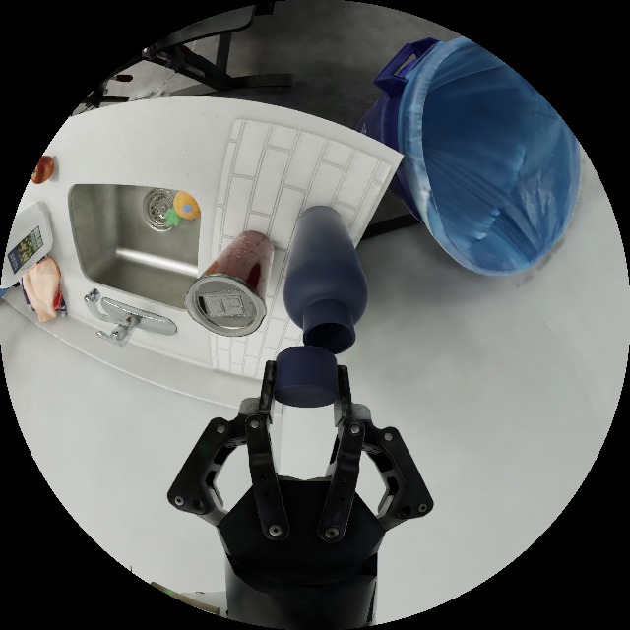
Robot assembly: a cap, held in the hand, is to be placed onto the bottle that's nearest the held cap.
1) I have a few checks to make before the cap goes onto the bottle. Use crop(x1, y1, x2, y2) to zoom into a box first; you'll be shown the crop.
crop(220, 280, 400, 460)
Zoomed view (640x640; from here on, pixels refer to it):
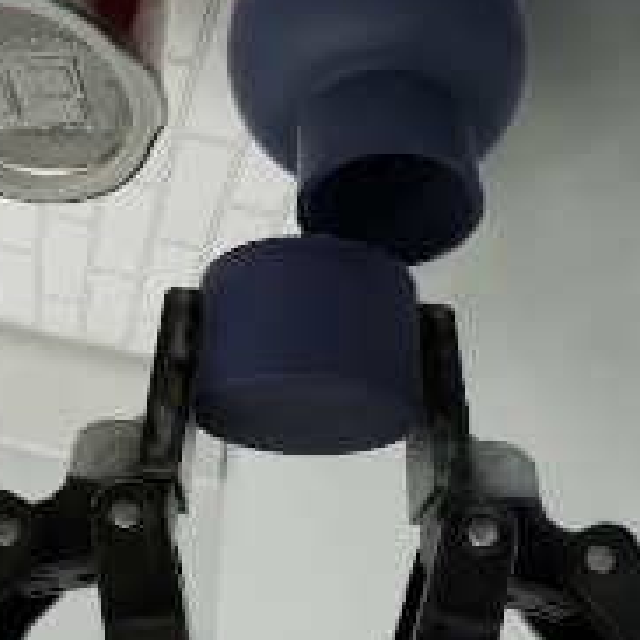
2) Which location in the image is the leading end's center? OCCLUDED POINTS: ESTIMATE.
(309, 291)
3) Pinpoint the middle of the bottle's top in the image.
(390, 212)
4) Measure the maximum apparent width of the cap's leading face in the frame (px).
217
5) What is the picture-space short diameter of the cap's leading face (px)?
105
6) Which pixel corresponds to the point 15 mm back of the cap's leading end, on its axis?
(306, 361)
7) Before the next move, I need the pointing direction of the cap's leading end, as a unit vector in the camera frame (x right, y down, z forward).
[0.01, -0.75, 0.66]
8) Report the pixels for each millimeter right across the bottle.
5.2
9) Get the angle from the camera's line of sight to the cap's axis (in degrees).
61
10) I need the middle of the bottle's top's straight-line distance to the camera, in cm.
14.9 cm
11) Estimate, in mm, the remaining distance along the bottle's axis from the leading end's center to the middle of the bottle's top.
9.8 mm
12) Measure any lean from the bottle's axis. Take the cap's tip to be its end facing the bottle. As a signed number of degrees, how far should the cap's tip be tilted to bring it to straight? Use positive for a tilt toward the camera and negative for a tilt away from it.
-6°
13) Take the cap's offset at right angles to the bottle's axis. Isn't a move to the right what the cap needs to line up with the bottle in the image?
Yes
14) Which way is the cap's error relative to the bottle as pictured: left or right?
Left
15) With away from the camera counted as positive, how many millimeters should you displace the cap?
-11.7 mm
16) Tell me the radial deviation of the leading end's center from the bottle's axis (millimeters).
19.8
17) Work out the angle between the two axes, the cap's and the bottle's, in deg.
6
